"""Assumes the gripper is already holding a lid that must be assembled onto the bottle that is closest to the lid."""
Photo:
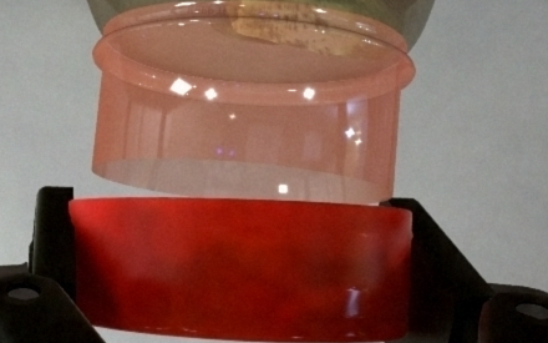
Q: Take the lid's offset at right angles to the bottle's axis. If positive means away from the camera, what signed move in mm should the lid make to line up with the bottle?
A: -2.8 mm
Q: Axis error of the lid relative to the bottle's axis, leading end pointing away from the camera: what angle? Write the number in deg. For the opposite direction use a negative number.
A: -4.1
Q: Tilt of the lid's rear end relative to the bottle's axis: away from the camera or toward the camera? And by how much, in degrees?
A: away, 4.1°
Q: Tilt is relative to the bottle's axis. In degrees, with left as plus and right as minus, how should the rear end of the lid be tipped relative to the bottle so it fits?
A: +3.6°
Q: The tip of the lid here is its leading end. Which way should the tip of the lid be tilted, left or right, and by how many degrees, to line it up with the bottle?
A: Right, 3.6 degrees
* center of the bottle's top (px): [246, 74]
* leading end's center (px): [233, 206]
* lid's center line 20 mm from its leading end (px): [230, 327]
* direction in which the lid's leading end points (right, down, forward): [0.04, -1.00, 0.06]
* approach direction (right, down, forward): [0.11, -0.99, 0.12]
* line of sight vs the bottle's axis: 75.6°
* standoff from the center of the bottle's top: 21.9 mm
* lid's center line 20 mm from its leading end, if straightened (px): [223, 327]
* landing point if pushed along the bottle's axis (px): [245, 78]
